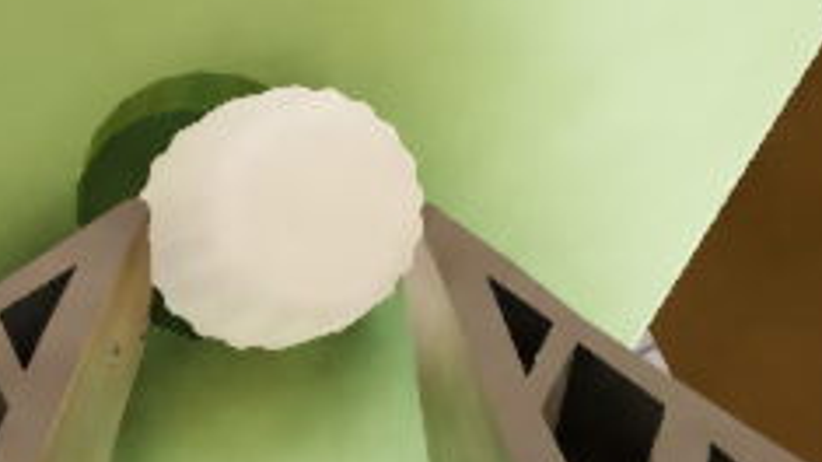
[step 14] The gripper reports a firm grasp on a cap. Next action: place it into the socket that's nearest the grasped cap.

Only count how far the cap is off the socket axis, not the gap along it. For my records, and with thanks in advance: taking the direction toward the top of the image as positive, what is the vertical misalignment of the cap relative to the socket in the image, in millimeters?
-2 mm
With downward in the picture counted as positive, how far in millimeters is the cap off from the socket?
+2 mm
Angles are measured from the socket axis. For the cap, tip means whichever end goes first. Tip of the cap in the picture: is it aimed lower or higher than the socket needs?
higher
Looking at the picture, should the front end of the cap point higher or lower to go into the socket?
lower
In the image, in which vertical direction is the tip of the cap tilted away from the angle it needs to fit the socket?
Up
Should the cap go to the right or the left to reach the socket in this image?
The left
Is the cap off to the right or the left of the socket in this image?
The right
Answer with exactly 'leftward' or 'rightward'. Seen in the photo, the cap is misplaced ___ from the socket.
rightward
